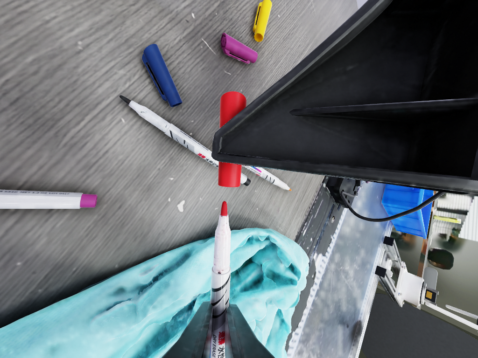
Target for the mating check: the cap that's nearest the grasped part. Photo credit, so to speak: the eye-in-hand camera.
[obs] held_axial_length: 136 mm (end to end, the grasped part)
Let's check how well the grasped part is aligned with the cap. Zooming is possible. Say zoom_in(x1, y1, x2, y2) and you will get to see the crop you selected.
zoom_in(190, 170, 300, 280)
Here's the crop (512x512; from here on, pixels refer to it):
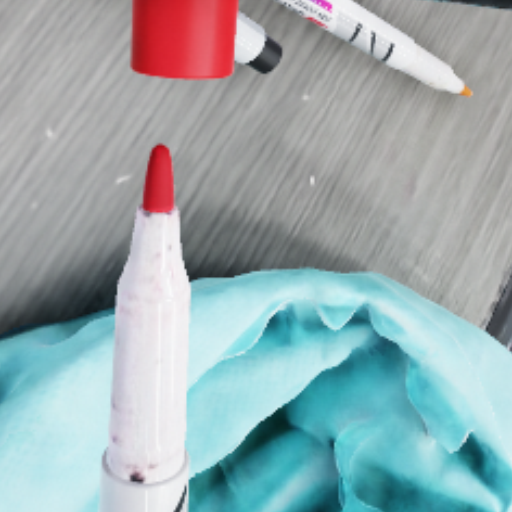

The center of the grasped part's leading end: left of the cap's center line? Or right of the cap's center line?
Left

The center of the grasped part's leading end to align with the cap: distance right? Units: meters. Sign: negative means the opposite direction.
0.0018
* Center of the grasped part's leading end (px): (160, 144)
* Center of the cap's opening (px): (181, 71)
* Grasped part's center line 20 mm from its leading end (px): (152, 321)
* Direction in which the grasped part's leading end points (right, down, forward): [0.06, -0.99, -0.09]
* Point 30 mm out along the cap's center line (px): (167, 344)
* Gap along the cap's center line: 0.0084 m
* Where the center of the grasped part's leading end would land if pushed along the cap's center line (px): (164, 68)
